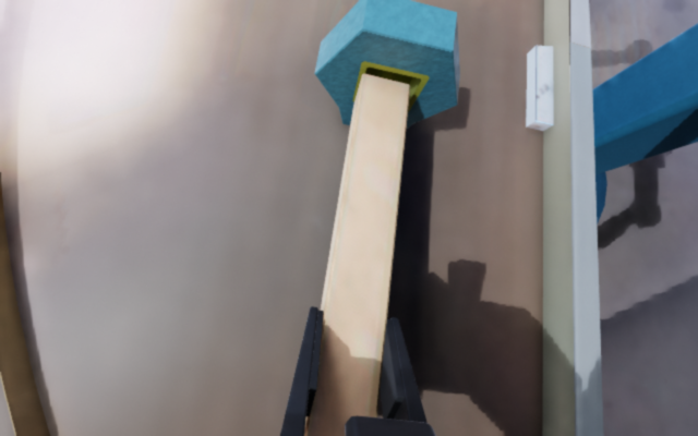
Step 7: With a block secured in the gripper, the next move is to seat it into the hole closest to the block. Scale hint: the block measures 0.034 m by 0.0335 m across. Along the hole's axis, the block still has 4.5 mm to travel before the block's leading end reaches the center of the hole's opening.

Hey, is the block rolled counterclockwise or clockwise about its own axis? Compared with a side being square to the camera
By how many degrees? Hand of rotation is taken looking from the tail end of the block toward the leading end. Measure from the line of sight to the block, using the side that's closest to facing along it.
clockwise, 10°
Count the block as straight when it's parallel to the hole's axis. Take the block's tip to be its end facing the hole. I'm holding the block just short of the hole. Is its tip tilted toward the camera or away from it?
Away from the camera.
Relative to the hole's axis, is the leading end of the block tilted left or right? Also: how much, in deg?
left, 1°
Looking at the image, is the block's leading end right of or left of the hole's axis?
left
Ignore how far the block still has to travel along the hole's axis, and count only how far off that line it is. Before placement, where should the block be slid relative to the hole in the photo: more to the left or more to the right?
It should be slid more to the right.
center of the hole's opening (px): [387, 90]
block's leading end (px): [380, 95]
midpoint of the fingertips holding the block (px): [350, 328]
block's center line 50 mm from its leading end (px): [372, 157]
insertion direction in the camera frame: [0.15, -0.97, 0.19]
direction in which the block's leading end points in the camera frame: [0.14, -0.95, 0.28]
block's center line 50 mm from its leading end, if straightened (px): [370, 159]
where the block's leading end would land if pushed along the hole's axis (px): [381, 89]
